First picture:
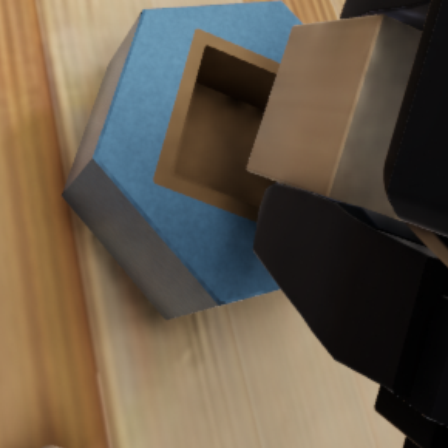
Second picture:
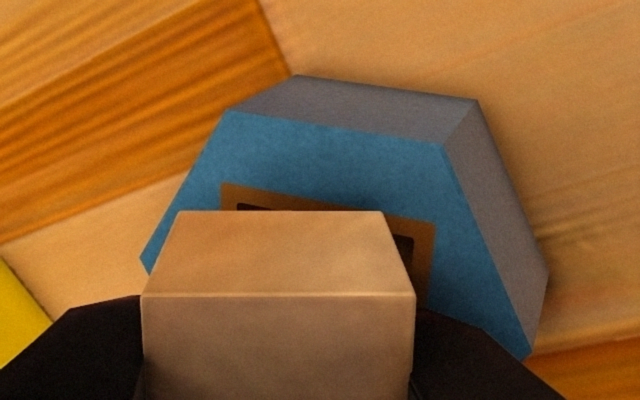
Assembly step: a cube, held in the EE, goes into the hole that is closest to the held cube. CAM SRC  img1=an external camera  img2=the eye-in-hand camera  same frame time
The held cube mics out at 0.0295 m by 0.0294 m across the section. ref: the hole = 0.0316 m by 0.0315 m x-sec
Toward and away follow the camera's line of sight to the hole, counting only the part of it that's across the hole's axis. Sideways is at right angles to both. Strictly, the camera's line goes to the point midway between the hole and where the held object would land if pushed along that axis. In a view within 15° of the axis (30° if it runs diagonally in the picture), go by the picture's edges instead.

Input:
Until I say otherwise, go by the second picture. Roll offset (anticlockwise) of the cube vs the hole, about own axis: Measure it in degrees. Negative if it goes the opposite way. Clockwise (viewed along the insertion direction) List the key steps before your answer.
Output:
Across its leading end, its midline runs from (181, 303) to (378, 303)
Matched to the hole, that would run from (181, 299) to (378, 307)
So it's rolled about 3° anticlockwise
Answer: 3
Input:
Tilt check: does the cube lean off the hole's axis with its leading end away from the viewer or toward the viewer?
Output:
away
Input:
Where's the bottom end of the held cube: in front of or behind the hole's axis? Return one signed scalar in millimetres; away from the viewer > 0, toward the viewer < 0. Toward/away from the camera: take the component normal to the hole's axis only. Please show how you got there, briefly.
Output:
The second picture: leading end at (280, 303), hole at (317, 302)
The first picture: leading end at (332, 121), hole at (255, 131)
Let g be the gap along the axis, d the offset away from the second picture's camera, and s the offset to the right in the second picture
s ≈ -4.4 mm
In the second picture it looks 3.5 mm out along the axis: 0.58 g + 0.81 d + 0.02 s = 3.5
In the first picture it looks 7.1 mm across the axis (down is positive): -1.0 d + 0.1 s = 7.1
Solving: g = 16.7 mm, d = -7.5 mm
Answer: -7.5
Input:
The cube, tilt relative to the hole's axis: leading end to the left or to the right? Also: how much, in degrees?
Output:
left, 16°
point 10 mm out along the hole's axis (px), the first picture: (277, 115)
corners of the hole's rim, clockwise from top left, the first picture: (205, 44), (328, 96), (309, 226), (170, 173)
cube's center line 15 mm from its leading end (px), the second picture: (280, 352)
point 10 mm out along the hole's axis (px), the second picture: (295, 330)
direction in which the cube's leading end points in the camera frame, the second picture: [-0.04, -0.29, 0.96]
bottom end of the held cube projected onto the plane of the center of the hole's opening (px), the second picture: (320, 257)
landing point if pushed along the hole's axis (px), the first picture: (291, 147)
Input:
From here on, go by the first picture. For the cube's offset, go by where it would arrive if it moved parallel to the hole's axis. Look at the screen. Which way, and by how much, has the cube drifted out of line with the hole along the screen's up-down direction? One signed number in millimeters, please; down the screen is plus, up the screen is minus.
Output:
+6.9 mm
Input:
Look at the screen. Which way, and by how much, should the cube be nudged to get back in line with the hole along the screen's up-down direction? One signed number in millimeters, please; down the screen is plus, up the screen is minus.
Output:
-6.9 mm
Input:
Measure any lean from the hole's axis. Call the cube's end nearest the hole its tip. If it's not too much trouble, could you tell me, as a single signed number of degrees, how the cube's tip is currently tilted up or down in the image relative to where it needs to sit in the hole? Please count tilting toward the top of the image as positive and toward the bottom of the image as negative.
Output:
+19°
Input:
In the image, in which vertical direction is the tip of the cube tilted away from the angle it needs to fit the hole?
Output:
Up
